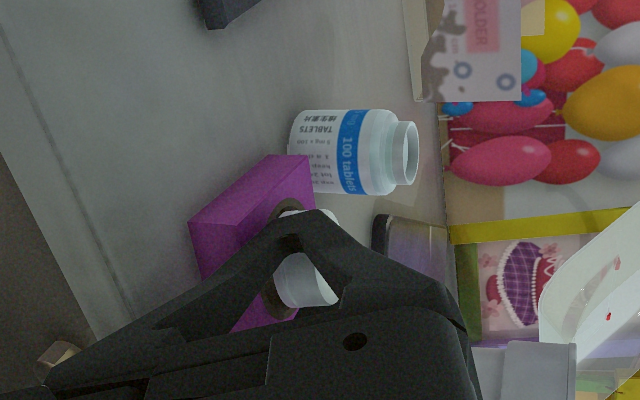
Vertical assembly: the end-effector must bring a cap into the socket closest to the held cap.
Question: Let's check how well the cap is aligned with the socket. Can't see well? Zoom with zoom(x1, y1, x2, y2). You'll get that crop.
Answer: zoom(180, 160, 400, 380)
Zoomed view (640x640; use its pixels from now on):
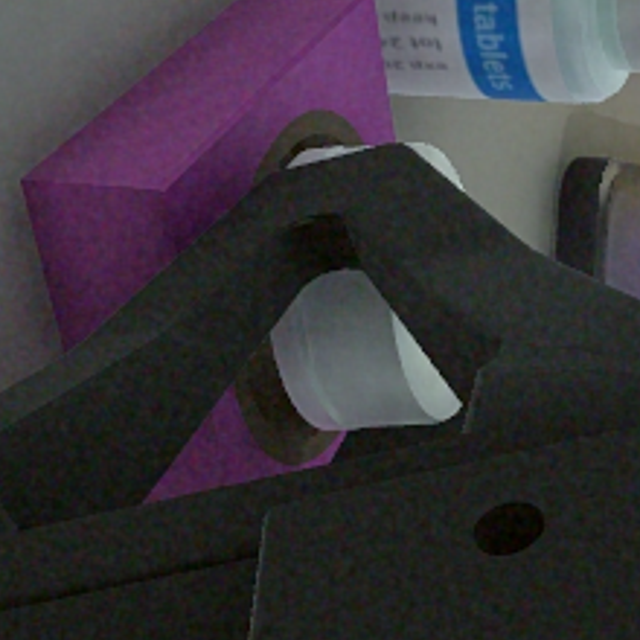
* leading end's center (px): (324, 288)
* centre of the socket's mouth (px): (314, 286)
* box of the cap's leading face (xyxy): [264, 150, 376, 429]
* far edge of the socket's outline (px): (375, 291)
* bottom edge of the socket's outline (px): (299, 440)
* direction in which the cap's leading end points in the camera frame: [-0.94, 0.09, 0.34]
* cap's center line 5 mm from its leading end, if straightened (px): (371, 292)
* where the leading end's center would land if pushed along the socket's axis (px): (304, 286)
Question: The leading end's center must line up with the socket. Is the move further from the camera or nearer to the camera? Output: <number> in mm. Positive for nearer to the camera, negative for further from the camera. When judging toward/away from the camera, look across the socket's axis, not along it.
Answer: -2.1
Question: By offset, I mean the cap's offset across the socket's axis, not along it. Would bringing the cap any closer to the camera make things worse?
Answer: Yes
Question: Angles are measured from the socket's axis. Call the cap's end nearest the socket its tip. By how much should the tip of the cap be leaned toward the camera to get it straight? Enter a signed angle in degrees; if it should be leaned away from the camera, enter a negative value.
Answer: -2°
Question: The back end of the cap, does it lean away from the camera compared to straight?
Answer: Yes
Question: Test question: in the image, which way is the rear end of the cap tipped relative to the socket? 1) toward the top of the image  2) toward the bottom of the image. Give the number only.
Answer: 1
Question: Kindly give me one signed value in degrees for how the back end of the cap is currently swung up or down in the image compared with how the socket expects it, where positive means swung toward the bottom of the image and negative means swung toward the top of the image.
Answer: -8°
